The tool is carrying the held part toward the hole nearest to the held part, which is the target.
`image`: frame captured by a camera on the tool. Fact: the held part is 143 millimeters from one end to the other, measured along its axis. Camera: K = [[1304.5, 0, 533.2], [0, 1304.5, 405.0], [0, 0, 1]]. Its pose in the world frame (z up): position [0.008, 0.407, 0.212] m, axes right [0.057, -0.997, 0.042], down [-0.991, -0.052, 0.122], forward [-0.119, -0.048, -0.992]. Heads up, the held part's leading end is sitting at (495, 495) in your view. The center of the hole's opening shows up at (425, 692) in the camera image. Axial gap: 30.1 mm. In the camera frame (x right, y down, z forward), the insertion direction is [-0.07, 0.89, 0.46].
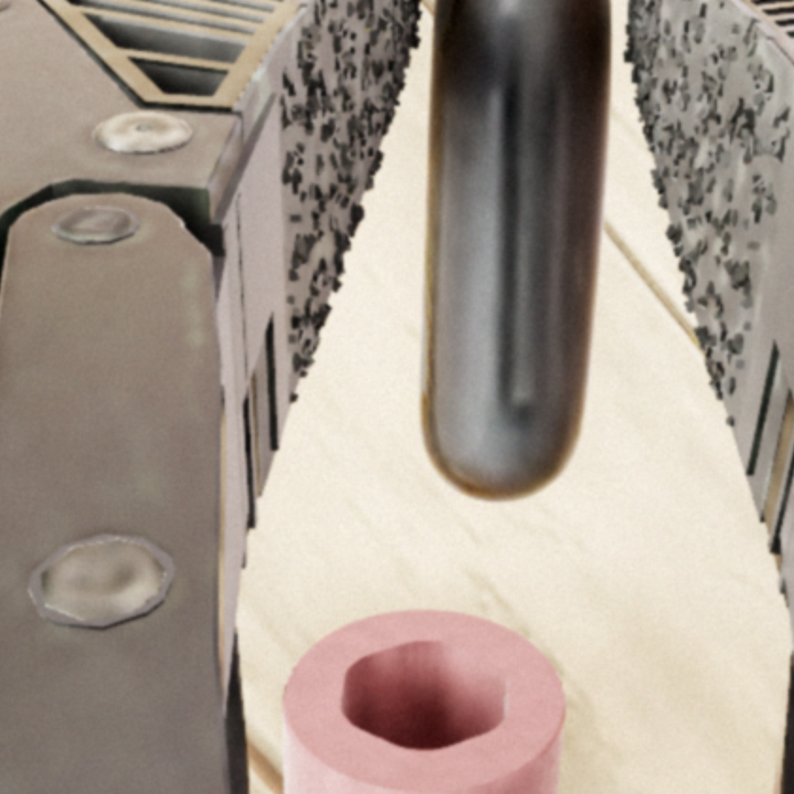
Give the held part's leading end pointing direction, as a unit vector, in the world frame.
[-0.98, -0.01, -0.19]
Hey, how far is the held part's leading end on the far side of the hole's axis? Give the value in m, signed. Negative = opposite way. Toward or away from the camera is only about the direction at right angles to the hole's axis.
-0.0003
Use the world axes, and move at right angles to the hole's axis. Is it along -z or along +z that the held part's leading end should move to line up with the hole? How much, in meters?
-z, 0.0003 m
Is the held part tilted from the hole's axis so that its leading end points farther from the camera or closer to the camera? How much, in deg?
closer, 9 degrees
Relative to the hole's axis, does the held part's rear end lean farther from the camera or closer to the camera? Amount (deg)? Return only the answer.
farther, 9 degrees
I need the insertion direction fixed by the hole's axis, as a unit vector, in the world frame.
[-0.94, 0.00, -0.35]
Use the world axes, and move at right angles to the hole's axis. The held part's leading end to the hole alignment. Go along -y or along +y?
+y
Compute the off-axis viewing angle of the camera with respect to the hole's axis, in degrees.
50 degrees
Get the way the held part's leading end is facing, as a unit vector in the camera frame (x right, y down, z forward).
[-0.05, 0.95, 0.31]
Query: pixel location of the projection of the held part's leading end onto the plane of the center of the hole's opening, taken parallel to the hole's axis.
(483, 696)
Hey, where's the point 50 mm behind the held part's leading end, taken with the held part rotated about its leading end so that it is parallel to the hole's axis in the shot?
(523, 69)
